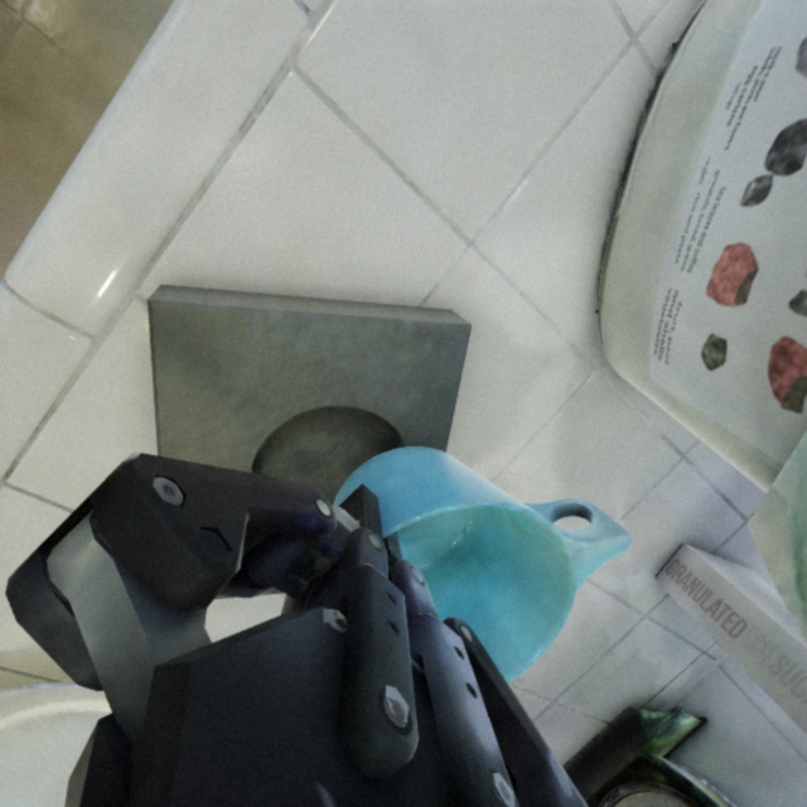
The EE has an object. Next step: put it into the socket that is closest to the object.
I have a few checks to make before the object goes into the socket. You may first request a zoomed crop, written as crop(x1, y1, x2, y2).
crop(60, 280, 530, 750)
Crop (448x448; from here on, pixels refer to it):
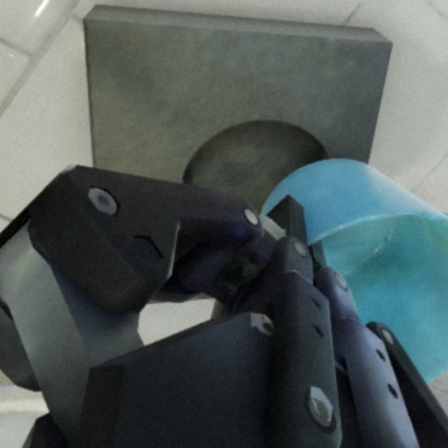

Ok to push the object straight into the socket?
No. Shift the object 27.0 mm left and 12.5 mm toward the camera. Then push it straight in.

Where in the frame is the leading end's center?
[327, 217]

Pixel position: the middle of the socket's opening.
[260, 188]

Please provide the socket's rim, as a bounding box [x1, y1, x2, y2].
[180, 119, 333, 249]

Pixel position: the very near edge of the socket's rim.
[237, 124]

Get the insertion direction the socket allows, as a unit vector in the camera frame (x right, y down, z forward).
[-0.25, -0.42, 0.87]

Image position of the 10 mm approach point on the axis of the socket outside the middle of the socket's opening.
[263, 199]

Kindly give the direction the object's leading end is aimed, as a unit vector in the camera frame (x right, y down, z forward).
[-0.26, -0.42, 0.87]

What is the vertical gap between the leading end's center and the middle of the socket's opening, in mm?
23.4

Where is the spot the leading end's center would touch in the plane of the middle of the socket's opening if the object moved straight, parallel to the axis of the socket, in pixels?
[316, 190]
